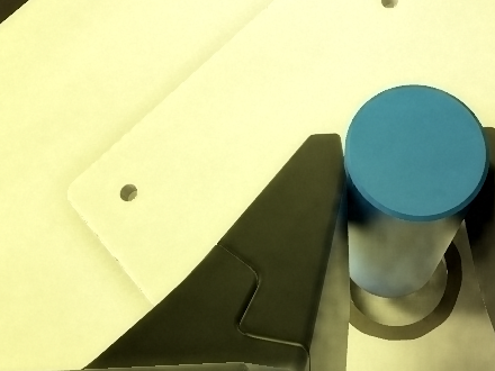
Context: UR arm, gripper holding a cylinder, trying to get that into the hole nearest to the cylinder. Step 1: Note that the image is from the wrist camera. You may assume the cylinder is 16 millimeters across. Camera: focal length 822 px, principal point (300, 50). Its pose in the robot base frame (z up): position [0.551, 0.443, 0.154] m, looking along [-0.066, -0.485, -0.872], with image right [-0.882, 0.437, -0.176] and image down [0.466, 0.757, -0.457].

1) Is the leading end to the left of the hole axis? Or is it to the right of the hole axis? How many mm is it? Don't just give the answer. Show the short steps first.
Leading end at (389, 248), hole at (394, 272)
Gap along the axis ≈ 3.1 mm
Pushed straight in, it lands at (390, 253)
Its miss has a component of 3.3 px to the left
Scale that way ≈ 6.02 px/mm
Offset = 3.3 / 6.02 = 0.5 mm
Answer: 0.5 mm left
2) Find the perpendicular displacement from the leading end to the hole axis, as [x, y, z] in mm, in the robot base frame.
[0.9, 3.1, 0.0]
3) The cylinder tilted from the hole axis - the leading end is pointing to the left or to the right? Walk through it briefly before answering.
Leading end at (389, 248)
30 mm back along its center line: (403, 197)
If it were straight, that would be at (370, 192)
The difference has a component of 32.6 px to the right
At about 7.59 px/mm, that's 32.6 / 7.59 = 4.3 mm
Its back end leans asin(4.3 / 30) = 8° that way, so its leading end points to the left
Answer: Left
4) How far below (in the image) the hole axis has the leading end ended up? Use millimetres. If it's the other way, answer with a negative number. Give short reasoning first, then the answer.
Leading end at (389, 248), hole at (394, 272)
Gap along the axis ≈ 3.1 mm
Pushed straight in, it lands at (390, 253)
Its miss has a component of 19.5 px toward the top of the picture
Scale that way ≈ 6.04 px/mm
Offset = 19.5 / 6.04 = 3.2 mm
Answer: -3.2
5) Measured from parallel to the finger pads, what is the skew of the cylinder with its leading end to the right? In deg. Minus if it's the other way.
0
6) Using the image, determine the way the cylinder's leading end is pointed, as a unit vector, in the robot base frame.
[0.12, -0.09, -0.99]
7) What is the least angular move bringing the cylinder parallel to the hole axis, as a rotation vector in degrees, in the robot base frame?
[5, 7, 0]
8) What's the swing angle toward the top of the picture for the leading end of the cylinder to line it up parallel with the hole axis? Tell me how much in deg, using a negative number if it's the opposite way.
-1
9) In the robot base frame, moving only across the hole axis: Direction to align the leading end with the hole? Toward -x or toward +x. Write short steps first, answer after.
Move to the right ≈ 0.5 mm, along [-0.90, 0.44, 0.00]
Move toward the bottom of the picture ≈ 3.2 mm, along [0.44, 0.90, 0.00]
x: 0.5 × -0.9 + 3.2 × 0.44 = 1.0 mm
Answer: +x
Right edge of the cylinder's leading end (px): (438, 247)
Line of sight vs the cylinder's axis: 13°
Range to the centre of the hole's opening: 14.2 cm
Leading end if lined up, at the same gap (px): (393, 268)
